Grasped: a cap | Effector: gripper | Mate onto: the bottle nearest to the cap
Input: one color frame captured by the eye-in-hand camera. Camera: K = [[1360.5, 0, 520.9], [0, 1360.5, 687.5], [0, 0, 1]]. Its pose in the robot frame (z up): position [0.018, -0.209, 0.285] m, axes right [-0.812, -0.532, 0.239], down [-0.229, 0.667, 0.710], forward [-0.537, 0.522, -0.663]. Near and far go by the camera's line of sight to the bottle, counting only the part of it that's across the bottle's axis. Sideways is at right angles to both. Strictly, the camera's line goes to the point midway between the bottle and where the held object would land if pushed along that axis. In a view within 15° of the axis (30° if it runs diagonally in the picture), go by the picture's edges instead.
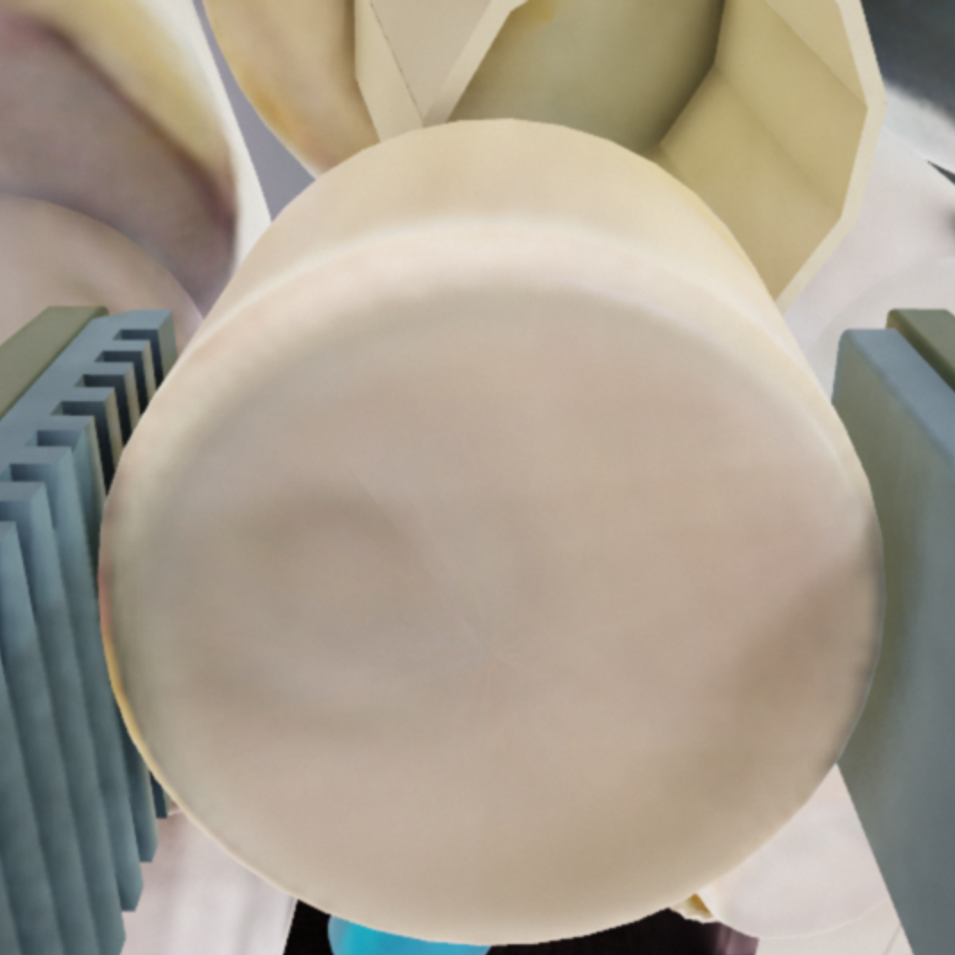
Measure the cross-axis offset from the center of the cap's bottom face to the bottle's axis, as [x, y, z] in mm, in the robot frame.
[-5.3, -17.0, 0.0]
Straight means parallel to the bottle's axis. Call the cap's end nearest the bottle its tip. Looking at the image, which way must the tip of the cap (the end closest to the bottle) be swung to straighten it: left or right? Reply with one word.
left
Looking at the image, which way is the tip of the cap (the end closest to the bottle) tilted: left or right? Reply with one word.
right
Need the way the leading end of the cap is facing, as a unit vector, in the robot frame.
[-0.33, 0.13, -0.93]
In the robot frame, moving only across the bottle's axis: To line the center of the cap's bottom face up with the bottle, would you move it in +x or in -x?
-x
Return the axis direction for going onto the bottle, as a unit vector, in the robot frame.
[0.00, 0.00, -1.00]
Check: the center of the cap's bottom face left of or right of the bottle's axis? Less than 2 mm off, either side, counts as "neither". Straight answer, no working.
left
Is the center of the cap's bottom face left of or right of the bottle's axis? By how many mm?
17.3 mm left
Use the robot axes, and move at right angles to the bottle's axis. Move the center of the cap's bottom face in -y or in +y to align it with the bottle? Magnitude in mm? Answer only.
17.0 mm -y
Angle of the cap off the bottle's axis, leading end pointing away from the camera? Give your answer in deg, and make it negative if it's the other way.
20.5
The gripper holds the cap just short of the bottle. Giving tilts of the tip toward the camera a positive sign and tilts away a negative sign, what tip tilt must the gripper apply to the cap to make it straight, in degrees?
+20.5°
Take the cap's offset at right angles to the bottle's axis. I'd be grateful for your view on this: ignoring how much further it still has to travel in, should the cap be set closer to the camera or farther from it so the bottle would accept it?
closer
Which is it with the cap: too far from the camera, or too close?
Too far from the camera, 4.3 mm.
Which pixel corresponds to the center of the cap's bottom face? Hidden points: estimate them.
(499, 428)
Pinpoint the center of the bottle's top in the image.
(654, 175)
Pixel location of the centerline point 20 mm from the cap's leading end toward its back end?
(501, 548)
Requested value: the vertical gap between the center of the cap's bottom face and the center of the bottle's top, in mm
10.8
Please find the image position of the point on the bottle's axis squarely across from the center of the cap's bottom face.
(706, 253)
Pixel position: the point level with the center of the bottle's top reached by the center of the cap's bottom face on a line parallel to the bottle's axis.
(466, 342)
